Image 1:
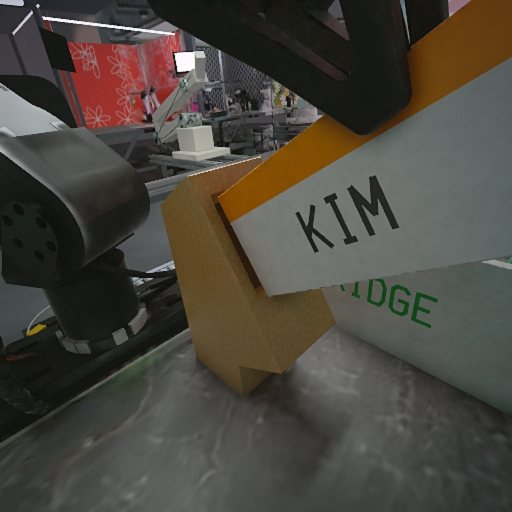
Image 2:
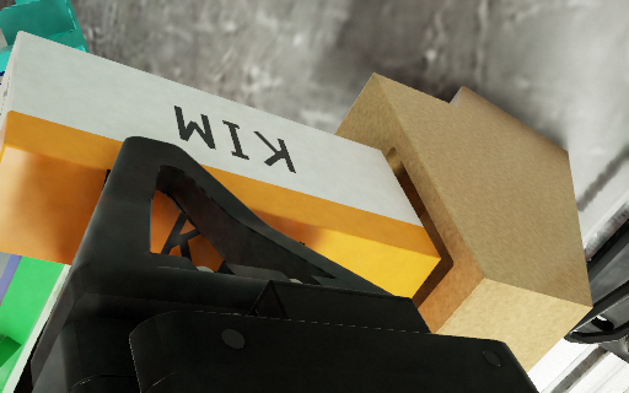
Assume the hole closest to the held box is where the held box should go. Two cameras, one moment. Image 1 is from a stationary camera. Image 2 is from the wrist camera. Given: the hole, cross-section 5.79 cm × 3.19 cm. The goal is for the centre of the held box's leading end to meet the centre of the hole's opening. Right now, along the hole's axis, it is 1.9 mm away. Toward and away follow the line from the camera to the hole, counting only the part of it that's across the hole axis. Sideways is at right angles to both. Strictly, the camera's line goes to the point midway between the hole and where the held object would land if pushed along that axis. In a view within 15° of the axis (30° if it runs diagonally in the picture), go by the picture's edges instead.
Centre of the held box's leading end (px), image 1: [262, 237]
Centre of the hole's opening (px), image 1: [257, 237]
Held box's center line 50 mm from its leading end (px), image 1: [335, 205]
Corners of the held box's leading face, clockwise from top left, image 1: [216, 198], [257, 181], [302, 271], [267, 297]
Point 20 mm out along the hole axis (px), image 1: [281, 226]
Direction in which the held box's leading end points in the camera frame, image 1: [-0.57, 0.21, 0.80]
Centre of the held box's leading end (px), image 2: [385, 234]
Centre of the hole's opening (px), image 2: [393, 235]
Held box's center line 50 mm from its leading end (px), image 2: [247, 197]
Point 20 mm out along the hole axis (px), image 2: [342, 220]
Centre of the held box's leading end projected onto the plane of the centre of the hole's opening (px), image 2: [390, 236]
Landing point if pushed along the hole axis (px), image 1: [260, 238]
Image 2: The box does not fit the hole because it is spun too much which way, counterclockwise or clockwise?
counterclockwise
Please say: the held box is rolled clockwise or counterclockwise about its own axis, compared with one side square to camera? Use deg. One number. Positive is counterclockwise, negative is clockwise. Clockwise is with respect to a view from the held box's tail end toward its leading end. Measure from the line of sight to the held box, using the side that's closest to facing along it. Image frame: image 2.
-32
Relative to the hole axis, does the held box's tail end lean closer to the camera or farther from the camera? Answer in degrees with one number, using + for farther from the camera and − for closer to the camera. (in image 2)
0
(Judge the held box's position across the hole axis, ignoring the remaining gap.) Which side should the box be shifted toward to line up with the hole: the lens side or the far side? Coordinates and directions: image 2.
the lens side
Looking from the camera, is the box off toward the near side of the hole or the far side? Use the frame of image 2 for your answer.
Far side
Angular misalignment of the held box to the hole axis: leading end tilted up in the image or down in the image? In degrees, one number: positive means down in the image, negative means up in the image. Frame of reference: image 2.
-1
